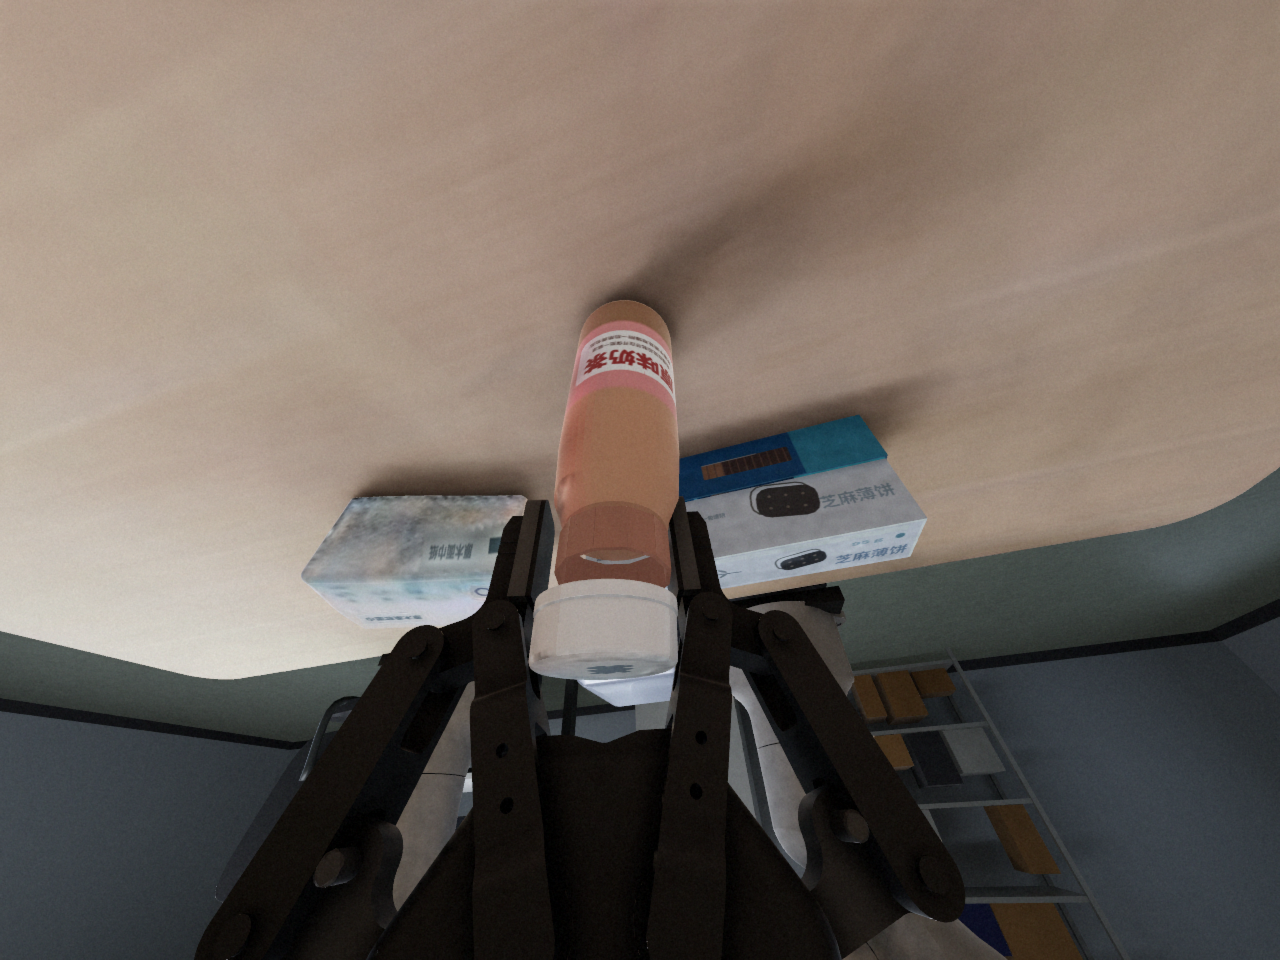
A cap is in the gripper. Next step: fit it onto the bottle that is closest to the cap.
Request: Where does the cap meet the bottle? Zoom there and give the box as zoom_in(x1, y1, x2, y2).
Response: zoom_in(490, 500, 710, 720)
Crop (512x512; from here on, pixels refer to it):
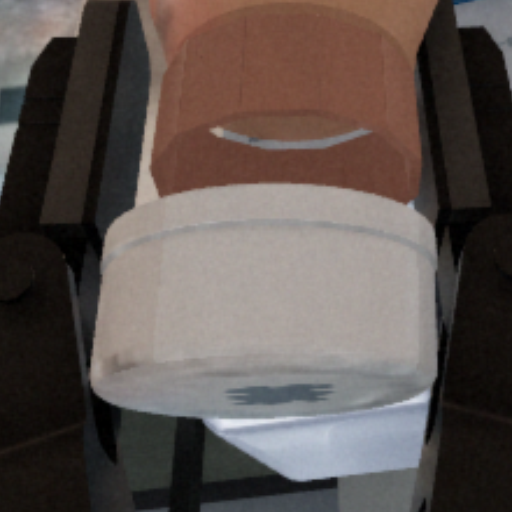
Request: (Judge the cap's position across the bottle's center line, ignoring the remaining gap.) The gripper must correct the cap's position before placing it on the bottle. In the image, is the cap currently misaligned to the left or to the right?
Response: To the left
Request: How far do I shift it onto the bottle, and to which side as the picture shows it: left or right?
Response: 1.8 mm to the right
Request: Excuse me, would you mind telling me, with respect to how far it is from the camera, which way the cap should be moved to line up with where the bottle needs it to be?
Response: Nearer the camera
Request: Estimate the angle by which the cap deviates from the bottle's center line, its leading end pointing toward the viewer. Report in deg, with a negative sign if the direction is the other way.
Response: 7
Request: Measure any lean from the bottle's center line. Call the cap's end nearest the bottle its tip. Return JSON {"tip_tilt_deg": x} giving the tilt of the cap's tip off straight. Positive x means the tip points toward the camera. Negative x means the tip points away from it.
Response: {"tip_tilt_deg": 7}
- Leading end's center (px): (272, 242)
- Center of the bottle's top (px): (288, 184)
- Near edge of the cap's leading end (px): (272, 181)
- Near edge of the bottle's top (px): (290, 109)
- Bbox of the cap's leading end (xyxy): [105, 181, 434, 286]
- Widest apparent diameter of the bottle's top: 272 px
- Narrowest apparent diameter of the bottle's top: 132 px
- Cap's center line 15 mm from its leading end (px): (269, 372)
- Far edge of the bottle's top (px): (286, 243)
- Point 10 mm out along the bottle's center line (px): (287, 259)
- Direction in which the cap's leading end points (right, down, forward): [-0.03, -0.81, 0.58]
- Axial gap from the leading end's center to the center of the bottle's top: 6.6 mm
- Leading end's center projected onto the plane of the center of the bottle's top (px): (273, 194)
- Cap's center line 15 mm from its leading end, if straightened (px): (269, 368)
